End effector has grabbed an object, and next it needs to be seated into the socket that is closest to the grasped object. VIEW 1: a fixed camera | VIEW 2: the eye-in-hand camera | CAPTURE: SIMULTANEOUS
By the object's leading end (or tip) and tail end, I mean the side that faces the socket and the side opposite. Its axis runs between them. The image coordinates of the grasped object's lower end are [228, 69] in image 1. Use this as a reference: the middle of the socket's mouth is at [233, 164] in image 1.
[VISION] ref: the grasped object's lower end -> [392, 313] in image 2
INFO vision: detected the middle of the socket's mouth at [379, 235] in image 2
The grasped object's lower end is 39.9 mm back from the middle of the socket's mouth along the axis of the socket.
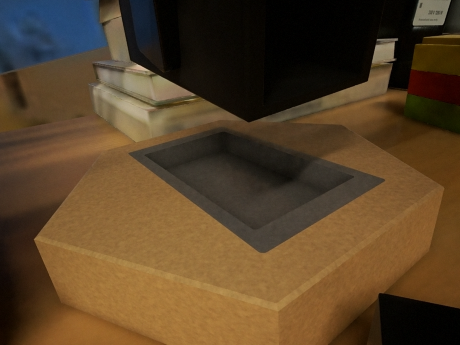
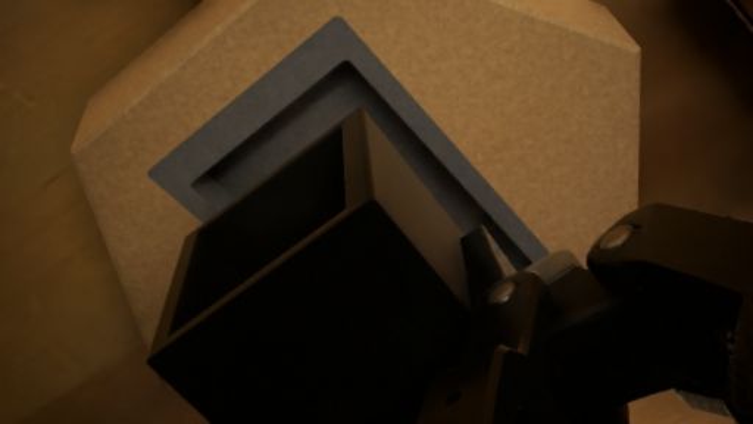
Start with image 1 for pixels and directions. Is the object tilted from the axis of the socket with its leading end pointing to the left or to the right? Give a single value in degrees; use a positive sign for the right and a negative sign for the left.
-1
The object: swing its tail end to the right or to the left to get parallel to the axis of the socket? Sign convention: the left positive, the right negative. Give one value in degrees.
1
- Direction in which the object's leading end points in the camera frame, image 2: [-0.07, -0.42, 0.90]
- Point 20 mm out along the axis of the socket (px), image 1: [230, 118]
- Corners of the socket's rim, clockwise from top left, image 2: [187, 184], [346, 58], [549, 281], [405, 375]
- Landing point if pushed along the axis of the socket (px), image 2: [374, 209]
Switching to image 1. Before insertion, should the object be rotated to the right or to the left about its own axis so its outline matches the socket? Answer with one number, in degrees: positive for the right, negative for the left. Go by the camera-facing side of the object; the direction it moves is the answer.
3
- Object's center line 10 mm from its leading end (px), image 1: [227, 39]
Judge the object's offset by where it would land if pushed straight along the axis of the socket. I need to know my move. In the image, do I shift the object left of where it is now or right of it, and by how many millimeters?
Left of it, 1.0 mm
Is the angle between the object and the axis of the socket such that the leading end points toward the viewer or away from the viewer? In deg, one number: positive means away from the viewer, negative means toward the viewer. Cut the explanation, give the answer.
9
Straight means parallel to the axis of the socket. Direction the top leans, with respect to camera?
Toward the camera.
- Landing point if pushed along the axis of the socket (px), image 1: [236, 171]
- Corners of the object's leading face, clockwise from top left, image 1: [129, 61], [220, 44], [370, 81], [246, 123]
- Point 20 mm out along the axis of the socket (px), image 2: [388, 285]
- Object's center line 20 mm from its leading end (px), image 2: [401, 369]
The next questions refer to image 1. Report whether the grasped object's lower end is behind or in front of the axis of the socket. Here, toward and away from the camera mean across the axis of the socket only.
In front
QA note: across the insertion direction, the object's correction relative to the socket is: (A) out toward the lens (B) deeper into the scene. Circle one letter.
B
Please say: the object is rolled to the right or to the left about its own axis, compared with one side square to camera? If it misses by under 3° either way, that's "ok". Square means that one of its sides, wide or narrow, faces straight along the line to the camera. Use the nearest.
Right
